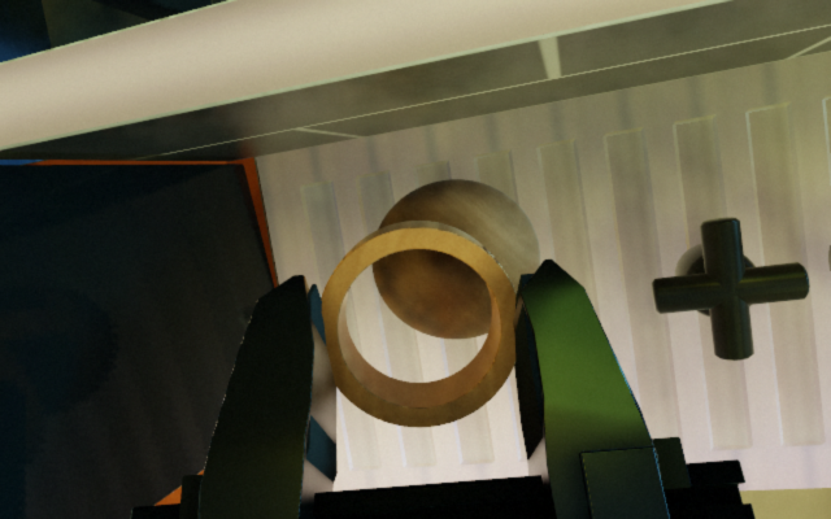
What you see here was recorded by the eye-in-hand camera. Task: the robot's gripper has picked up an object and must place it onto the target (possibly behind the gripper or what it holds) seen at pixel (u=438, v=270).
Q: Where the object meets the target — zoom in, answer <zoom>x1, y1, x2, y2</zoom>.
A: <zoom>250, 180, 560, 490</zoom>
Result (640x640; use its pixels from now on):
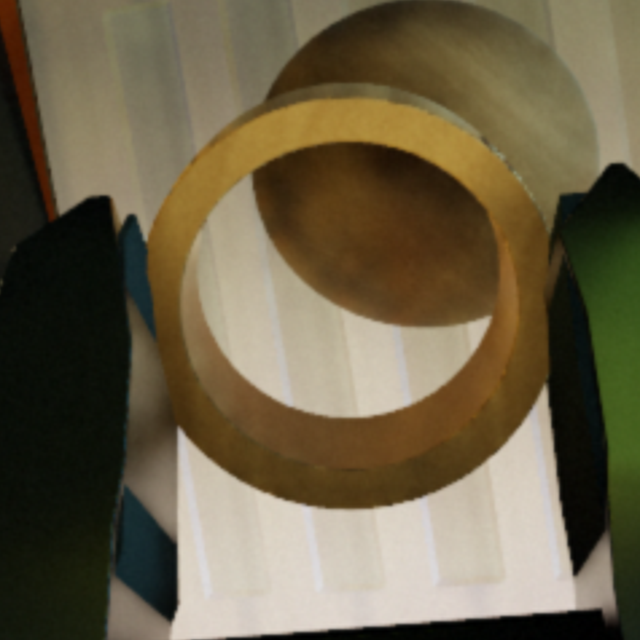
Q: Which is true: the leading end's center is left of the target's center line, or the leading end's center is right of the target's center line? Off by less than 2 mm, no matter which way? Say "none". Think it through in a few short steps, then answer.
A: Leading end at (348, 272), target at (388, 185)
Gap along the axis ≈ 4.6 mm
Pushed straight on, it lands at (357, 263)
Its miss has a component of 30.7 px left
Scale that way ≈ 8.98 px/mm
Offset = 30.7 / 8.98 = 3.4 mm
Answer: Left
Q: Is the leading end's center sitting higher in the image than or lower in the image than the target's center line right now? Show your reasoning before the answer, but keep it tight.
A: Leading end at (348, 272), target at (388, 185)
Gap along the axis ≈ 4.6 mm
Pushed straight on, it lands at (357, 263)
Its miss has a component of 79.4 px down in the image
Scale that way ≈ 8.97 px/mm
Offset = 79.4 / 8.97 = 8.9 mm
Answer: Lower
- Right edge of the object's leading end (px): (540, 272)
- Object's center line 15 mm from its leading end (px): (349, 307)
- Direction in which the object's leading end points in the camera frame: [0.00, -0.14, 0.99]
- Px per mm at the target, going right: 9.1
